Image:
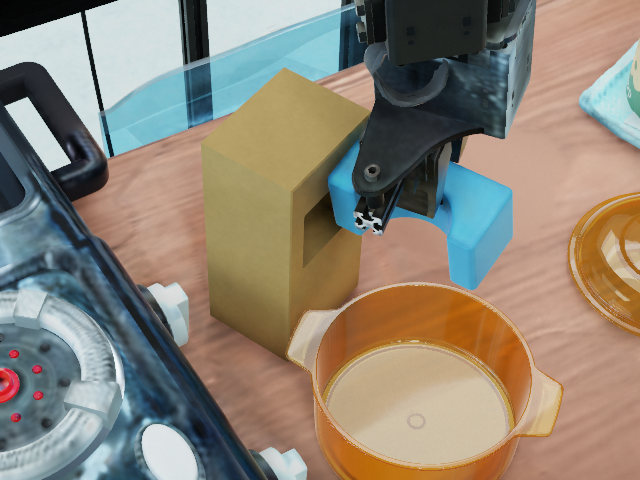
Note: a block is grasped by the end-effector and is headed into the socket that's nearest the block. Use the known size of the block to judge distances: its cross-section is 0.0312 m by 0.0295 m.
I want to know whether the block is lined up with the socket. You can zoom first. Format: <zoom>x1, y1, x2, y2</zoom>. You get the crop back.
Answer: <zoom>210, 0, 510, 300</zoom>
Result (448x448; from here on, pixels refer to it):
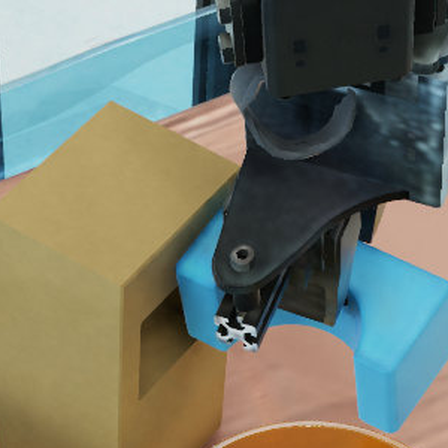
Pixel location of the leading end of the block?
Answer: x=211, y=260
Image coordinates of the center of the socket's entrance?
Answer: x=176, y=325
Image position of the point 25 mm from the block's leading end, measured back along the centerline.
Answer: x=291, y=298
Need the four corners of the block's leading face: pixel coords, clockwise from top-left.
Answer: x=237, y=184, x=248, y=253, x=184, y=333, x=171, y=267
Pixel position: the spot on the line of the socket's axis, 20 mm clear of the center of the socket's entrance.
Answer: x=238, y=359
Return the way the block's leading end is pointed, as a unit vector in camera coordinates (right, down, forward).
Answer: [-0.82, -0.41, 0.41]
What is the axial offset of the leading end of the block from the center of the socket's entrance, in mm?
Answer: 2.3
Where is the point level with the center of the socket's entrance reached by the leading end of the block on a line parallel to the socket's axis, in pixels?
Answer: x=203, y=256
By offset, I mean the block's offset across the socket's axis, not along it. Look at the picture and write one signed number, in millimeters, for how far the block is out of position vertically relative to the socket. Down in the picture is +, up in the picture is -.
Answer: -19.5 mm
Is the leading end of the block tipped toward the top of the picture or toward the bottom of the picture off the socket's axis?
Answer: down
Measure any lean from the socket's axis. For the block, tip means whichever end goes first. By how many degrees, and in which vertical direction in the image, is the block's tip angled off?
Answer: 2° down
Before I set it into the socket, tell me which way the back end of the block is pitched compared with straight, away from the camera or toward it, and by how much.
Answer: Toward the camera by 3°
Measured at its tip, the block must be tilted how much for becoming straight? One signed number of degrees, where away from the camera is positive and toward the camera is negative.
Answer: -3°
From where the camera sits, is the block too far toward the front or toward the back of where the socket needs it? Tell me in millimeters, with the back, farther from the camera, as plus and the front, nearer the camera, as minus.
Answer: -6.1 mm
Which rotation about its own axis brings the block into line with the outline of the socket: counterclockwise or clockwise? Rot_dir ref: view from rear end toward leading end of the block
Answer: clockwise
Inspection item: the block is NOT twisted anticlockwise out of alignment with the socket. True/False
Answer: False
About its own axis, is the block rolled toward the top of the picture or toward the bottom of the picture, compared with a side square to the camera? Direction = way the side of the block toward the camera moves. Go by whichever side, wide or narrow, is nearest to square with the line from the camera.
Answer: up
